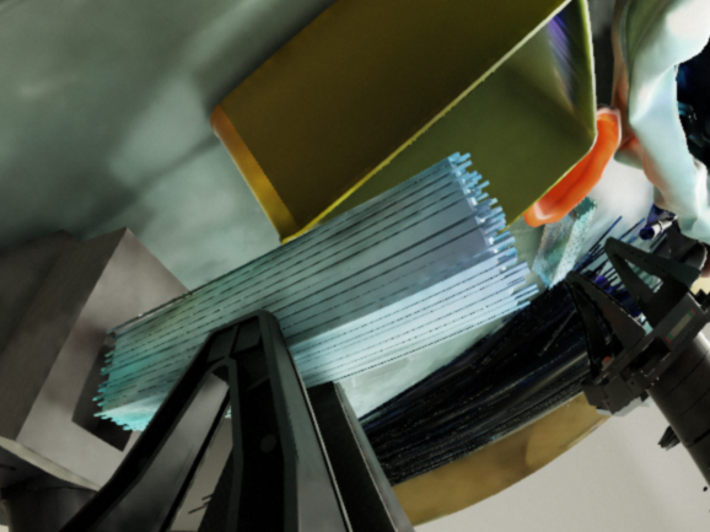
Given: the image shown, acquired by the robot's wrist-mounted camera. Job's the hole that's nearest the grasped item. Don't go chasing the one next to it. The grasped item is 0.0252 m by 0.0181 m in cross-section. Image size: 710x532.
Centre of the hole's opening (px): [116, 391]
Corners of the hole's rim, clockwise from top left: [110, 328], [158, 367], [123, 452], [67, 418]
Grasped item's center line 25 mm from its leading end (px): [188, 360]
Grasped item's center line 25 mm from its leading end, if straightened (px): [191, 385]
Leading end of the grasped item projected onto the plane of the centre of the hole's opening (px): [113, 384]
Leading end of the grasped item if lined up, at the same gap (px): [125, 392]

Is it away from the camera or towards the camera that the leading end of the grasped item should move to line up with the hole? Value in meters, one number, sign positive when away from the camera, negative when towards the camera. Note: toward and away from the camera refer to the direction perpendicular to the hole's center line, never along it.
0.0008

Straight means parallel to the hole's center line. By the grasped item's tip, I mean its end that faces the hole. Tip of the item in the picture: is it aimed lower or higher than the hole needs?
lower

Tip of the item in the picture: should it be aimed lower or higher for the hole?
higher

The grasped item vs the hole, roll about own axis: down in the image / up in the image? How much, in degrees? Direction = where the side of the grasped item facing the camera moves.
5.3° down

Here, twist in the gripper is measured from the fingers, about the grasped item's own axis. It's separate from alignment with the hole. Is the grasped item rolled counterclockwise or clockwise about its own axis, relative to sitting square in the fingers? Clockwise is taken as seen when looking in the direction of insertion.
Counterclockwise
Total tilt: 14.1°
